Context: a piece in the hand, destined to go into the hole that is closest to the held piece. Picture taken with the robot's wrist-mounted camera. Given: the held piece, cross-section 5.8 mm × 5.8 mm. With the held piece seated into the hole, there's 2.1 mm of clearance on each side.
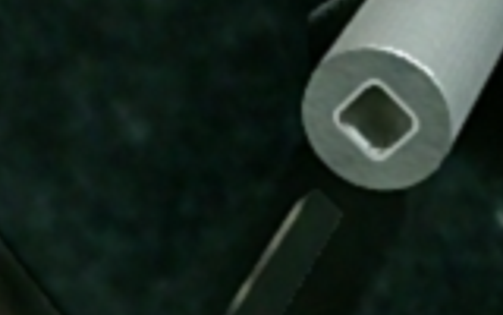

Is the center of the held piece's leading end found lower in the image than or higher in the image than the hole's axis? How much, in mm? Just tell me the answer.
3.3 mm higher
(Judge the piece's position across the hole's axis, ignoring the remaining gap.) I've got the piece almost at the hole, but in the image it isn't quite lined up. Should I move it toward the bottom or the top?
bottom
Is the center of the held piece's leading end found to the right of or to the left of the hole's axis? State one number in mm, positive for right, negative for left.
1.7
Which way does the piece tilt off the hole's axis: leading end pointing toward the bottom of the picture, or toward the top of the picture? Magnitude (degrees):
1 deg down
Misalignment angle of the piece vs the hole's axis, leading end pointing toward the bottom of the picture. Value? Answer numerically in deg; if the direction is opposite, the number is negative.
1
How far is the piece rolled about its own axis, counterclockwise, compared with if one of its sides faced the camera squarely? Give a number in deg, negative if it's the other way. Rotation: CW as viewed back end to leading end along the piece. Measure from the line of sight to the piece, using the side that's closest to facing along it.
-15
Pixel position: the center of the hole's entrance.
[375, 120]
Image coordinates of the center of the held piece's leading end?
[319, 208]
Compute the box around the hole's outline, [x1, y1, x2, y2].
[334, 80, 418, 159]
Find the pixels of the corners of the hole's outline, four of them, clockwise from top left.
[334, 117], [374, 80], [418, 123], [377, 159]
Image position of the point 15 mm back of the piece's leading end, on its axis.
[288, 258]
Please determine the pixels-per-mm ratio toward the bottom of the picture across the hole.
5.6
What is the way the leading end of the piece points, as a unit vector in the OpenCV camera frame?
[0.30, -0.54, 0.79]
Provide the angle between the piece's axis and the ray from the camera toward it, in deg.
32
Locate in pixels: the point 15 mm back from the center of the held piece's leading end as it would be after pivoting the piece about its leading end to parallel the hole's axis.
[287, 259]
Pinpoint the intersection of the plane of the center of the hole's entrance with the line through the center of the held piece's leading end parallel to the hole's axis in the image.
[386, 103]
